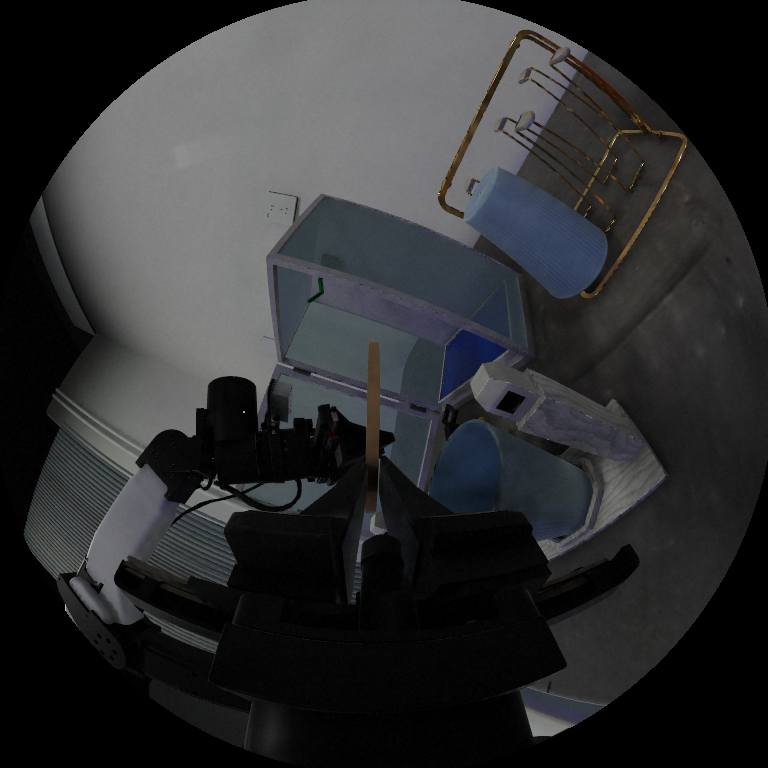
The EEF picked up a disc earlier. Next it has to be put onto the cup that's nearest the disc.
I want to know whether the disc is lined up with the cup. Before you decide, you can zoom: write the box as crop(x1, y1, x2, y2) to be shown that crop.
crop(290, 240, 680, 630)
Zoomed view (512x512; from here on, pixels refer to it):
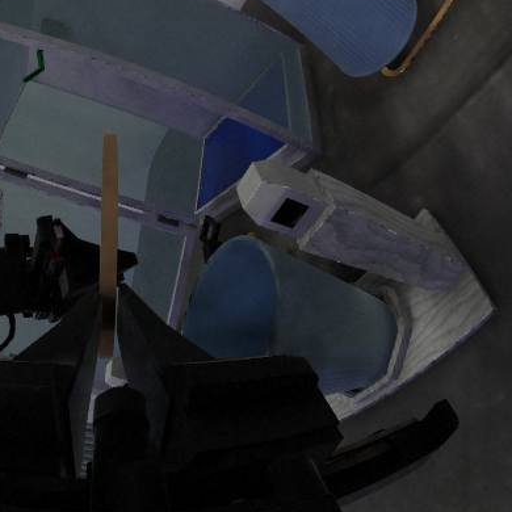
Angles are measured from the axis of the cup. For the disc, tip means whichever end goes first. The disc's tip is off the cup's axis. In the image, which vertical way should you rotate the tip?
Down
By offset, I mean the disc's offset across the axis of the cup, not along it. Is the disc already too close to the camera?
No
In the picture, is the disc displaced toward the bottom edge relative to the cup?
No
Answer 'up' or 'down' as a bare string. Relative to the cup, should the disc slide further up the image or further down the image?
down
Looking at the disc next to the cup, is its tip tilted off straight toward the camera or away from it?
Its tip is tilted off toward the camera.
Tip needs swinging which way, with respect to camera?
Away from the camera.
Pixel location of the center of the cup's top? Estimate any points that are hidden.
[220, 321]
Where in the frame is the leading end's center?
[112, 245]
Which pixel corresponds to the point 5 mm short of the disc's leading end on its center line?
[102, 245]
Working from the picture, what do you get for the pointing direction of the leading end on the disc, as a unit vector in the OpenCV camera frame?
[1.00, 0.03, 0.06]
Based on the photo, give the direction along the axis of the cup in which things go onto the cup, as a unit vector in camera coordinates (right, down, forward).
[0.94, 0.30, 0.16]
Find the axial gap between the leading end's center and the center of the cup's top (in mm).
51.6 mm
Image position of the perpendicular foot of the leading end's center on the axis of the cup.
[112, 297]
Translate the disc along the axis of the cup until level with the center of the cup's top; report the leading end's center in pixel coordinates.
[203, 270]
